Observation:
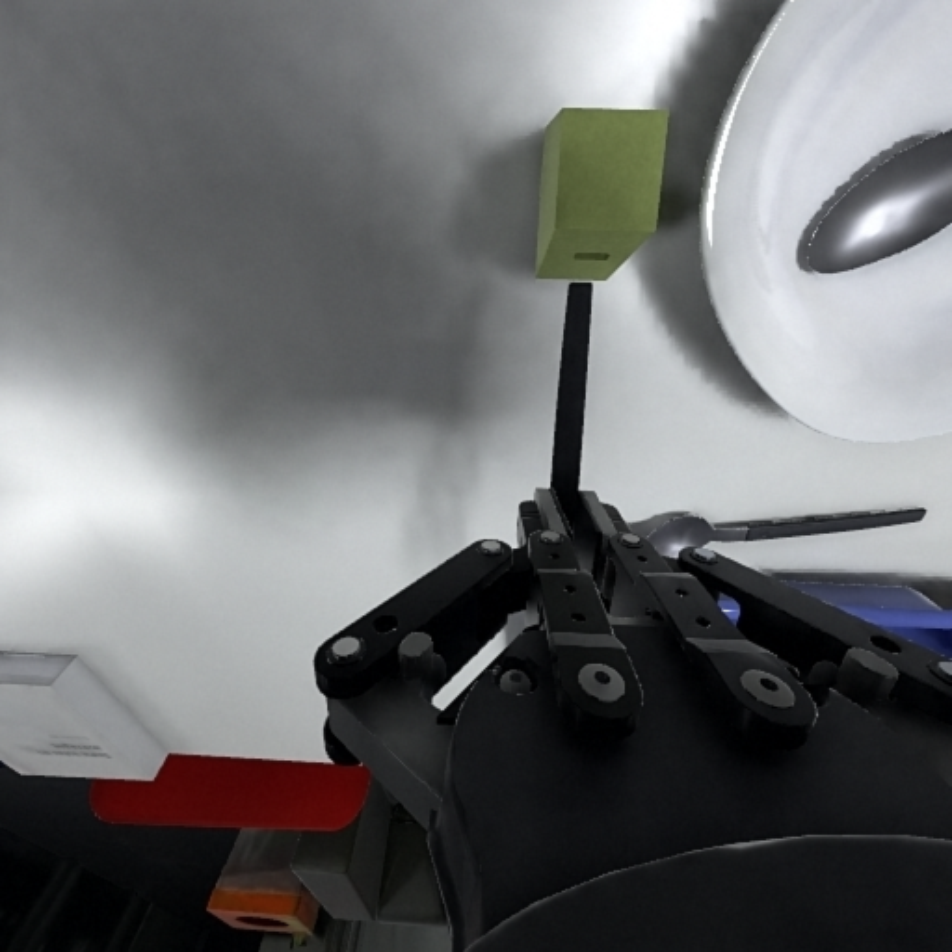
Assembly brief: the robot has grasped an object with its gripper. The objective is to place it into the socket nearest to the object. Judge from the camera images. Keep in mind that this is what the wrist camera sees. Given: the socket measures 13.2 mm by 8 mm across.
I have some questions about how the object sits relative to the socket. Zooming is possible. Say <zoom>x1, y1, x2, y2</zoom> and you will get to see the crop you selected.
<zoom>480, 190, 670, 380</zoom>
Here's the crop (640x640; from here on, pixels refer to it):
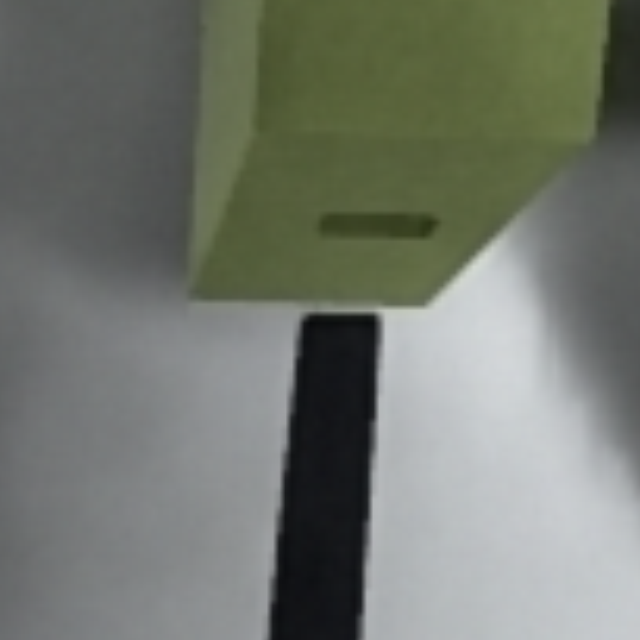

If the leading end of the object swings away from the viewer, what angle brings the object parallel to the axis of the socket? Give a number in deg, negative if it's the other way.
0

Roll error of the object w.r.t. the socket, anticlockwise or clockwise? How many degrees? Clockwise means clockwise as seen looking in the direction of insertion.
Can't tell exactly from this view: somewhere between 1° clockwise and 32° anticlockwise. I'd look again from closer, or from another side.

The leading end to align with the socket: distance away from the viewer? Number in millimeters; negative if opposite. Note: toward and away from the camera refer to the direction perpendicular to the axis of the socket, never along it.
10.9

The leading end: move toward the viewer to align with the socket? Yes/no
No
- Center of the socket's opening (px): (377, 225)
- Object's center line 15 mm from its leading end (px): (328, 461)
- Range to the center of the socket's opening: 18.3 cm
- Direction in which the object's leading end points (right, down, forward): [0.04, -0.98, -0.19]
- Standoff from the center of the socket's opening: 11.8 mm
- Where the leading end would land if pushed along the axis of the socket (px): (351, 191)
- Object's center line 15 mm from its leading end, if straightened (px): (329, 461)
